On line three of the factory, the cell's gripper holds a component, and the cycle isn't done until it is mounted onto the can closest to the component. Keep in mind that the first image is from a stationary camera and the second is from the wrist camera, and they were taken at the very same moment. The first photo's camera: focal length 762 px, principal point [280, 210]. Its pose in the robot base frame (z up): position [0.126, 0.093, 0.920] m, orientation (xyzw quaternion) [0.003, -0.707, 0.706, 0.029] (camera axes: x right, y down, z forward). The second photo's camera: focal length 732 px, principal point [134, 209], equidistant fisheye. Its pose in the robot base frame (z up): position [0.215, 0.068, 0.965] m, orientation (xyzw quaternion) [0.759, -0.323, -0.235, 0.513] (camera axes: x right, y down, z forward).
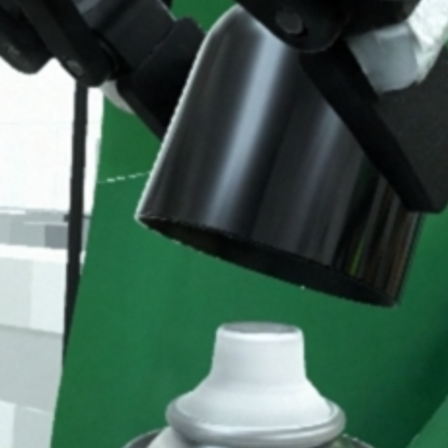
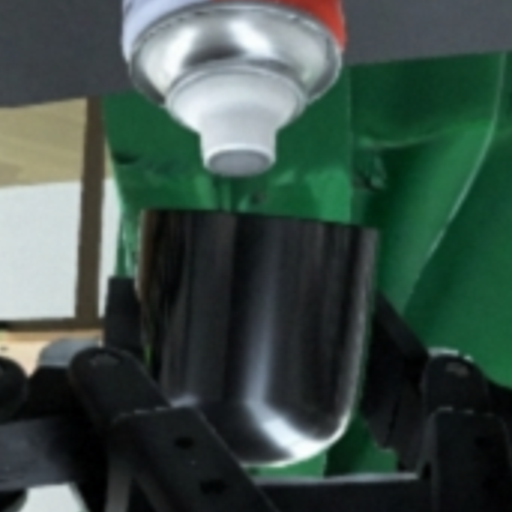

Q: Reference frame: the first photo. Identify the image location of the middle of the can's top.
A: [260, 327]

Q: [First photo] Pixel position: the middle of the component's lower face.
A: [266, 264]

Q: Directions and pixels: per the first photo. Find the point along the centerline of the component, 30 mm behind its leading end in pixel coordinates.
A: [314, 122]

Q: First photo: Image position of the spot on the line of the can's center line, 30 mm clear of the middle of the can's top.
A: [267, 162]

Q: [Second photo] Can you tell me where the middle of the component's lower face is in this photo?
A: [261, 221]

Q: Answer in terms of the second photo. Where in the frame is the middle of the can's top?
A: [239, 164]

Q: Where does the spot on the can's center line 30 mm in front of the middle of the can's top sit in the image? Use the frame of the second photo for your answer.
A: [242, 298]

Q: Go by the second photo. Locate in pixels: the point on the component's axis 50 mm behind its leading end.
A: [237, 443]

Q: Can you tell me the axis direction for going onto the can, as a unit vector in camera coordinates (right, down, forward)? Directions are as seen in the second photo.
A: [0.02, -0.93, 0.36]

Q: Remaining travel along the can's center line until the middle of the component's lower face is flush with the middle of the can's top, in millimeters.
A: 11 mm

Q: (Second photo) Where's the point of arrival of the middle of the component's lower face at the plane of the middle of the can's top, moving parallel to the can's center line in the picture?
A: [259, 176]

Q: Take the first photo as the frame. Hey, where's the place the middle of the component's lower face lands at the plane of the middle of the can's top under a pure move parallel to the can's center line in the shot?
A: [263, 320]

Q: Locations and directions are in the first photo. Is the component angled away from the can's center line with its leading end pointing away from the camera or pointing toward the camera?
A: toward

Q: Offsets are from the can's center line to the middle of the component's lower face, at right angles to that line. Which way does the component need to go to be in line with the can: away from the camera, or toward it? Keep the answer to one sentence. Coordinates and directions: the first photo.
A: It needs to go toward the camera.

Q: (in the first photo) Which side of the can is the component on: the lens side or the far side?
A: the far side

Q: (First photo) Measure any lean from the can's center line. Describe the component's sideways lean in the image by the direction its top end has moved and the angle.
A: Right, 16°

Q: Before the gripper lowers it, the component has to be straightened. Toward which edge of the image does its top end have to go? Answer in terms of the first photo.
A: Left

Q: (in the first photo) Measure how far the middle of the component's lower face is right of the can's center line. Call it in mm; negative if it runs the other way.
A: +1

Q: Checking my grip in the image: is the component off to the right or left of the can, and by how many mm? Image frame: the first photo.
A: Right, 1 mm

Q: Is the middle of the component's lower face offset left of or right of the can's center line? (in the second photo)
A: right
